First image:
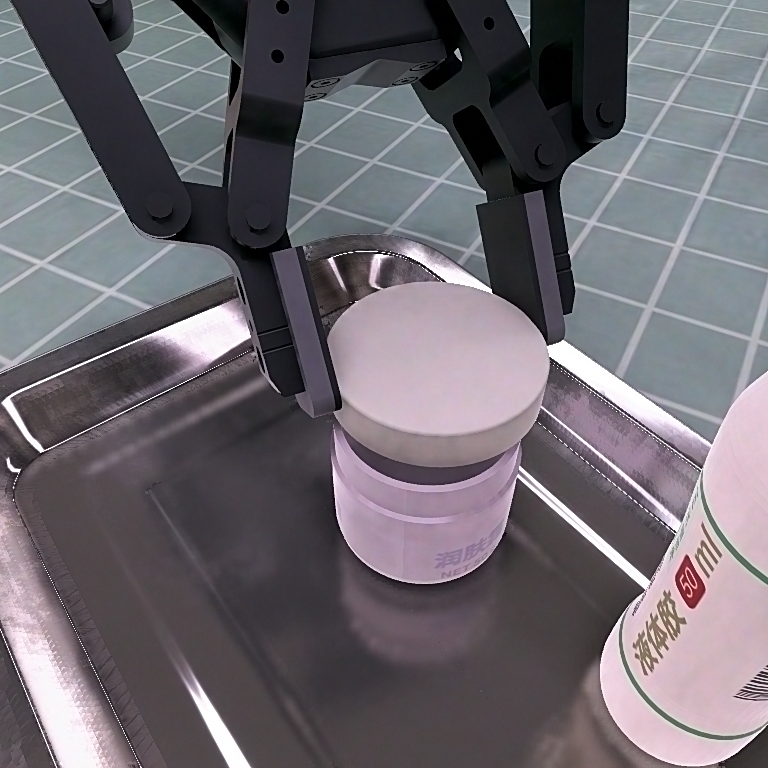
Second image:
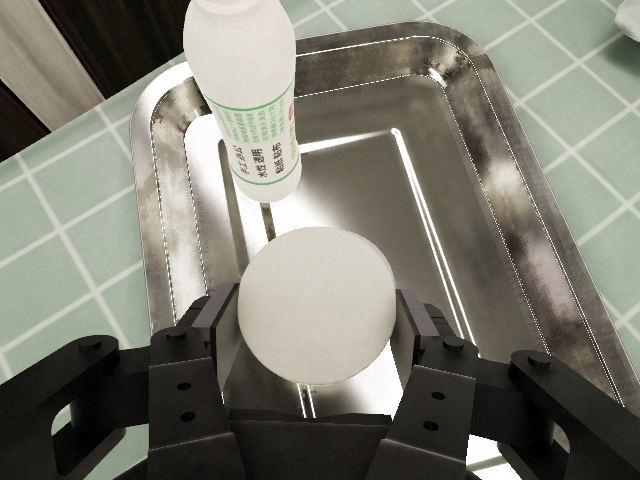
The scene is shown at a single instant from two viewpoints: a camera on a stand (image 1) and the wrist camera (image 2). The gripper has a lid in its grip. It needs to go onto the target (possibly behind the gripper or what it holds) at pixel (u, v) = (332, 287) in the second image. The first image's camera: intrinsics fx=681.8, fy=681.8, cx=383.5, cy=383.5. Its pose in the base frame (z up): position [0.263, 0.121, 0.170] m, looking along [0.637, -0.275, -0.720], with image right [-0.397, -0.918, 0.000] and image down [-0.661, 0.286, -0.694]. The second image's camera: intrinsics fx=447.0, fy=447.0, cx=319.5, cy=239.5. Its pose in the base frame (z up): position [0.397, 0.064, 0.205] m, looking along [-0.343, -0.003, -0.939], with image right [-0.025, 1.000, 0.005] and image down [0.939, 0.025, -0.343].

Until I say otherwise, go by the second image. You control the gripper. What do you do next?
Shift the lid 6 mm to the right and 8 mm toward the top of the picture. Then guide it straight on.
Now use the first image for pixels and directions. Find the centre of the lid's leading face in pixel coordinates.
(434, 382)
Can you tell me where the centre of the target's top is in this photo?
(427, 413)
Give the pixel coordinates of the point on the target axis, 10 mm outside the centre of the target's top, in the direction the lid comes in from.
(429, 384)
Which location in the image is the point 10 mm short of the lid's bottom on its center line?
(436, 352)
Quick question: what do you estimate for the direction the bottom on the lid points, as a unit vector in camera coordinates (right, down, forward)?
[0.00, 0.70, 0.71]
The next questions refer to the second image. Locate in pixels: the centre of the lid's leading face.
(317, 307)
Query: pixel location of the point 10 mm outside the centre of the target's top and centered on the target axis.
(333, 280)
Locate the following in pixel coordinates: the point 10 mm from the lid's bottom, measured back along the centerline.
(316, 301)
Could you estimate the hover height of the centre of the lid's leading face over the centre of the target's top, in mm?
1 mm
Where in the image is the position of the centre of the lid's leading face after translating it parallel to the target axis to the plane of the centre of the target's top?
(317, 307)
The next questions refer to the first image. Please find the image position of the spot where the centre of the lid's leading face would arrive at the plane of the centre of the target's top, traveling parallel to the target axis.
(433, 386)
